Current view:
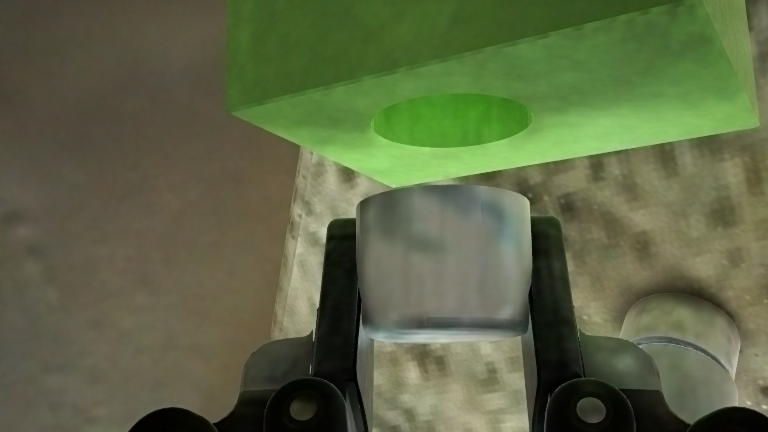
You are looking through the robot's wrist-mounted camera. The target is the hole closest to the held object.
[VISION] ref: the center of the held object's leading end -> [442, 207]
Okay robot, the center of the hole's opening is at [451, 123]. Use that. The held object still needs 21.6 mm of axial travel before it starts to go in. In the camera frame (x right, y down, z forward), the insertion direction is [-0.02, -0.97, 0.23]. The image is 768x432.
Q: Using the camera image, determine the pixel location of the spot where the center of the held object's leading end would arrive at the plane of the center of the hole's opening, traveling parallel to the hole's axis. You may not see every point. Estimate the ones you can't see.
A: [438, 93]

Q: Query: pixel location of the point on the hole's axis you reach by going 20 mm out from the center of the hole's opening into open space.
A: [455, 219]

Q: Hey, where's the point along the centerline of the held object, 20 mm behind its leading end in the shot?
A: [445, 320]

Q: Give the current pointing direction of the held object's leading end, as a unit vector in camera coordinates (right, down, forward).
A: [-0.01, -0.97, 0.24]

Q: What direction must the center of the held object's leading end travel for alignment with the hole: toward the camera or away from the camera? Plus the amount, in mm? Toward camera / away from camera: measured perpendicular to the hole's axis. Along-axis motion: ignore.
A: away, 16.5 mm

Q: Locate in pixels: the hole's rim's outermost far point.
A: [452, 147]
